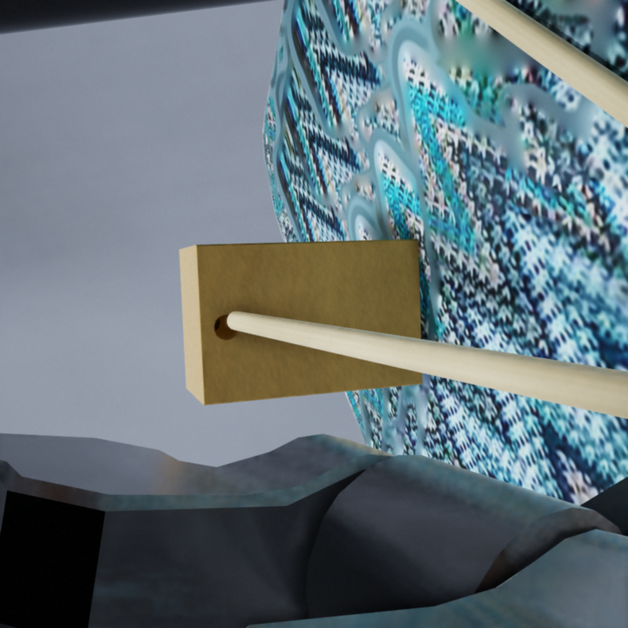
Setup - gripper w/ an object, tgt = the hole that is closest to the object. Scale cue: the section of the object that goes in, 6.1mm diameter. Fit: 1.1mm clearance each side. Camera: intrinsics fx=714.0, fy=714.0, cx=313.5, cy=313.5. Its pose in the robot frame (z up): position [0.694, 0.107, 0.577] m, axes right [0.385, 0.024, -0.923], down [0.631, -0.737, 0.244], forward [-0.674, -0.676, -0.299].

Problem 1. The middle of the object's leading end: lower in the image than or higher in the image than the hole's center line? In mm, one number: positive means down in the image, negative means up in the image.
-2.8

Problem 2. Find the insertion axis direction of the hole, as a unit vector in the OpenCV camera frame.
[-0.32, -0.05, 0.95]

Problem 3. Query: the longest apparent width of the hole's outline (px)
26 px

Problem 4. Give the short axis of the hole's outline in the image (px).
25 px

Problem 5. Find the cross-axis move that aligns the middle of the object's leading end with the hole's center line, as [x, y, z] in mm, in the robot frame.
[1.6, -2.1, 1.1]

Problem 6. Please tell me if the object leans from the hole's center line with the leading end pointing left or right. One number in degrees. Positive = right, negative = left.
-11

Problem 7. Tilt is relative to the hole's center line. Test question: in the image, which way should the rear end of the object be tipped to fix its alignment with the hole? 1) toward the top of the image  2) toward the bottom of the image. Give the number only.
1

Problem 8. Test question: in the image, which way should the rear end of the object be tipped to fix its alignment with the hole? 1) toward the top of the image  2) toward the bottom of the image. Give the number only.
1

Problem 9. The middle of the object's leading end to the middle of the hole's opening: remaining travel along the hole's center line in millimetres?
Unclear when looking along the axis: probably 5 to 30 mm. A look from the side would settle it.

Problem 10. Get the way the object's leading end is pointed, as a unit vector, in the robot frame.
[-0.82, -0.55, 0.18]

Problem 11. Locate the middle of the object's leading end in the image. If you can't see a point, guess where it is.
[234, 320]

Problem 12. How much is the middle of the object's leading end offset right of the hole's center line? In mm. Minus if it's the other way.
0.5

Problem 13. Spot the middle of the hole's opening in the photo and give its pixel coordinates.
[226, 327]

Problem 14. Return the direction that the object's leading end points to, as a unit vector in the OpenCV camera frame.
[-0.50, -0.07, 0.86]

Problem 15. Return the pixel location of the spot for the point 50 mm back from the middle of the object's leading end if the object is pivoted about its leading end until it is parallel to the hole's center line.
[276, 331]

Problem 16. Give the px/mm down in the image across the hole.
3.0

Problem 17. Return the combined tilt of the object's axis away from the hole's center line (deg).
11°
